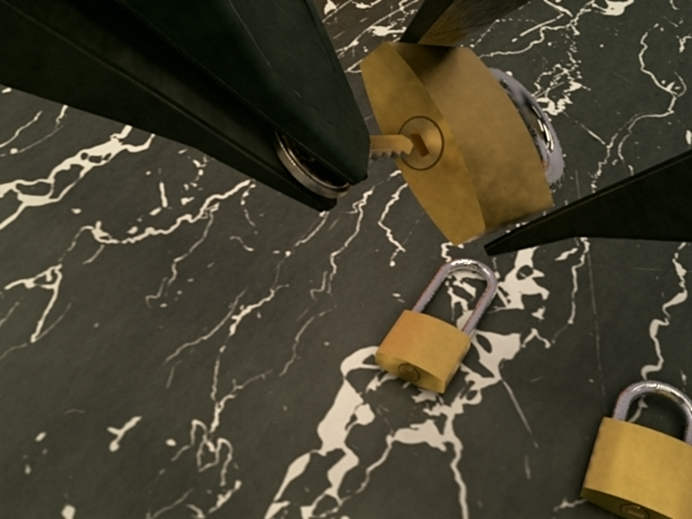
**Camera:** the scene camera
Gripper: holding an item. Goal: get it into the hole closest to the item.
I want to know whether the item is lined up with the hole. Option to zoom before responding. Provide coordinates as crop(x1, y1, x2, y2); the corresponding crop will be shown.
crop(340, 90, 440, 190)
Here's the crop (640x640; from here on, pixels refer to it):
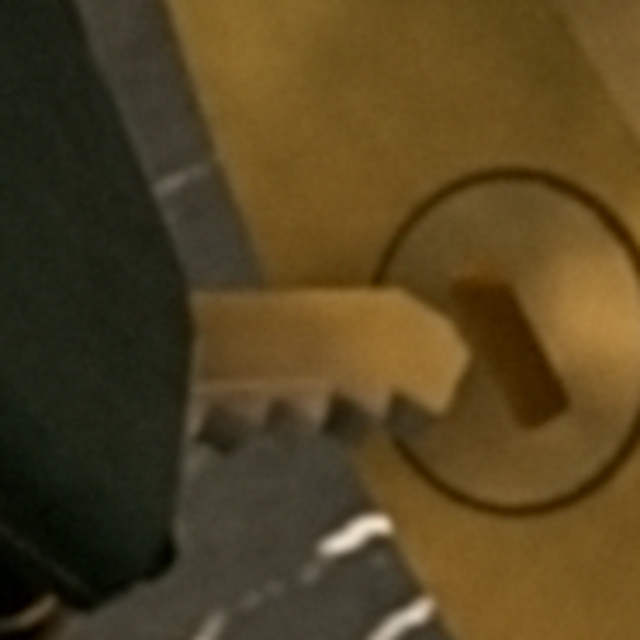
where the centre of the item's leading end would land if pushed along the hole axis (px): [494, 341]

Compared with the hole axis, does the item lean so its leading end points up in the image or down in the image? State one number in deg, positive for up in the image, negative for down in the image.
-2.5

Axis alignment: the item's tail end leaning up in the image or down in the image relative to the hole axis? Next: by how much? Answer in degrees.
up, 2.5°

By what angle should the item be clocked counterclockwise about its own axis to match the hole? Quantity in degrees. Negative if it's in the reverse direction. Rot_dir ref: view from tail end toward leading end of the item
-7.7

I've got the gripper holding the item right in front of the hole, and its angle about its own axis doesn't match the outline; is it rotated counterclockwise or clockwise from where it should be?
It's rotated 7.7° counterclockwise from where it should be.

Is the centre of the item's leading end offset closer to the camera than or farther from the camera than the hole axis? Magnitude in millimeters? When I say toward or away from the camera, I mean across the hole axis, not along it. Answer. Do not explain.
farther, 1 mm
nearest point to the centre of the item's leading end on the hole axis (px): [455, 351]
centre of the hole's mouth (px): [508, 344]
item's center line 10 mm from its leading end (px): [274, 358]
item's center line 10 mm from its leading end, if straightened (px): [278, 371]
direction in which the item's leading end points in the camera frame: [0.60, -0.15, 0.79]
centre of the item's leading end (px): [440, 349]
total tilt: 2.5°
